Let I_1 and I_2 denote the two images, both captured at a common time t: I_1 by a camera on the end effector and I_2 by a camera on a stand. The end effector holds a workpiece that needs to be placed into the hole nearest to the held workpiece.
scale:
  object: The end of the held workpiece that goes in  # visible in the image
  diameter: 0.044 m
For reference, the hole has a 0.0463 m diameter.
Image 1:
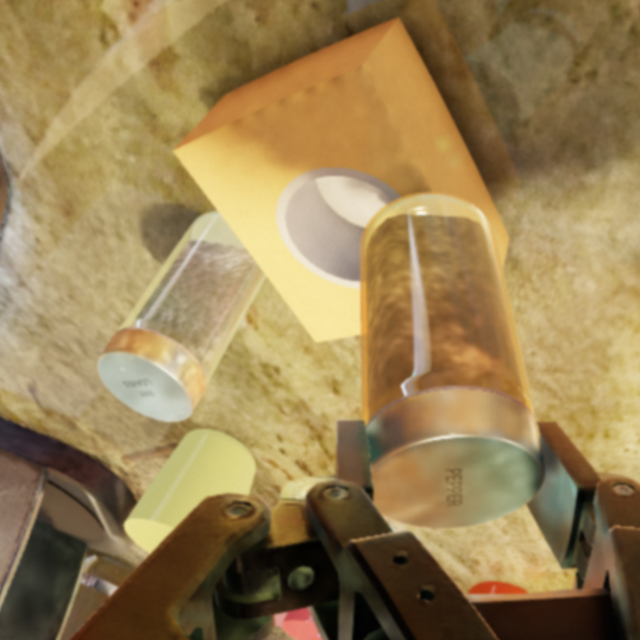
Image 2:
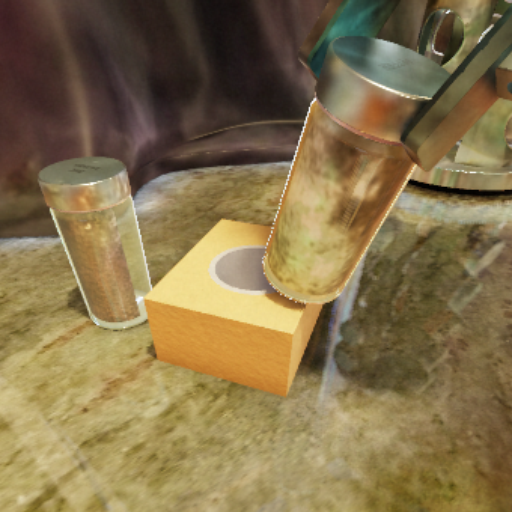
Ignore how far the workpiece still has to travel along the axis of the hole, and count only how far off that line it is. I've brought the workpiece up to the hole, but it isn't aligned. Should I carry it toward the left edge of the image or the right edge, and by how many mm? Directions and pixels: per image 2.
The left edge, 25.6 mm

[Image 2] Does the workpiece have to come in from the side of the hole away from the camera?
No

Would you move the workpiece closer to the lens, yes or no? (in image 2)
No

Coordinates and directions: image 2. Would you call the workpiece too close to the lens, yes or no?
Yes

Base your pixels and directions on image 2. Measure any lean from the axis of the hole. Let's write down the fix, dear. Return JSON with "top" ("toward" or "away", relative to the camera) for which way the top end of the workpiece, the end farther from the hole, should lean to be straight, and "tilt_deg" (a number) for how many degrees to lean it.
{"top": "away", "tilt_deg": 11.4}

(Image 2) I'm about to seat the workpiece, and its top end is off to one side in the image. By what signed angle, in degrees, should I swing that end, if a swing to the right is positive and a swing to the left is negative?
-12.7°

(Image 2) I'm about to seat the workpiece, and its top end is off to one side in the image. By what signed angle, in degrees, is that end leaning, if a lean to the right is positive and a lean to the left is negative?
12.7°

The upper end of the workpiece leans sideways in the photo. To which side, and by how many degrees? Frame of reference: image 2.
Right, 12.7°
